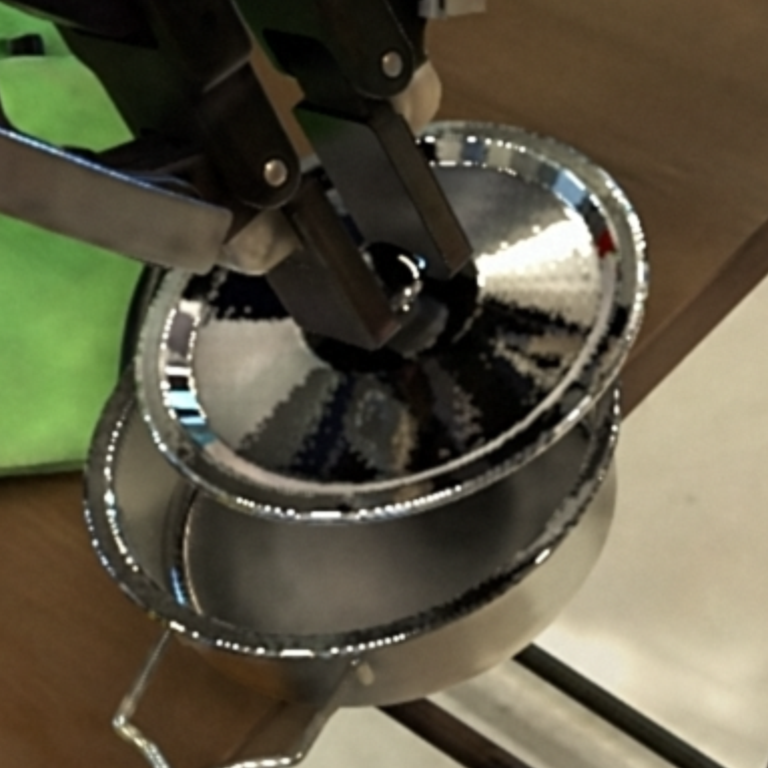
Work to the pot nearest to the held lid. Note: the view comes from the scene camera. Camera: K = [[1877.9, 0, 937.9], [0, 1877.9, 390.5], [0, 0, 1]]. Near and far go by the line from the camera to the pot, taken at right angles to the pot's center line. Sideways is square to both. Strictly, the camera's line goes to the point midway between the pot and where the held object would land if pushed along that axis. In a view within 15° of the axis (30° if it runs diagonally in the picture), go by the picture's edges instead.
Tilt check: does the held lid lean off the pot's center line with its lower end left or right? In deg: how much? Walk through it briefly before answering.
Lower end at [397, 314]
10 mm back along its center line: [379, 281]
If it were straight, that would be at [383, 280]
The difference has a component of 4.1 px left
At about 5.48 px/mm, that's 4.1 / 5.48 = 0.7 mm
Its top leans asin(0.7 / 10) = 4° that way, so its lower end points right
Final answer: 4 degrees right
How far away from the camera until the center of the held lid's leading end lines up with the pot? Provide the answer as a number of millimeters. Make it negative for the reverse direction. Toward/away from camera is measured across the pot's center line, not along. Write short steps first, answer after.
Lower end at [397, 314], pot at [355, 424]
Gap along the axis ≈ 5.2 mm
Pushed straight on, it lands at [403, 332]
Its miss has a component of 68.9 px away from the camera
Scale that way ≈ 3.9 px/mm
Offset = 68.9 / 3.9 = 17.7 mm
Final answer: -17.7
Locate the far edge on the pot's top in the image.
[286, 251]
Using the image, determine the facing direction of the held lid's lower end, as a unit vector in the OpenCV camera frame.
[0.10, 0.60, 0.79]
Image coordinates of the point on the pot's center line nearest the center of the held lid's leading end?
[347, 407]
